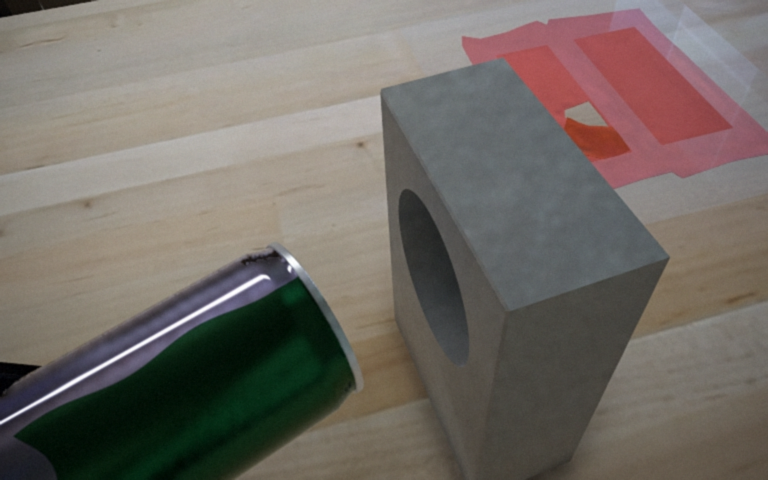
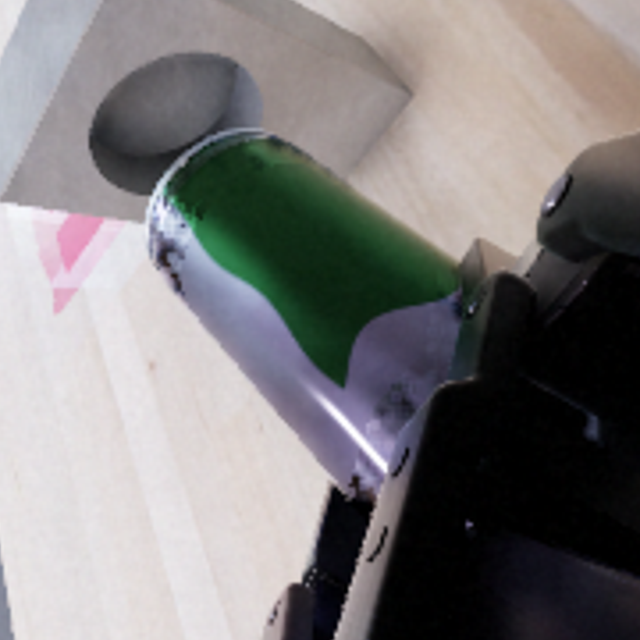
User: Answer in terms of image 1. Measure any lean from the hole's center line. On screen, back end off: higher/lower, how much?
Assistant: Lower, 13.8°
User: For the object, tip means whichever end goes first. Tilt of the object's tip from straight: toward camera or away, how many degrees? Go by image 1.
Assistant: Away, 7.3°
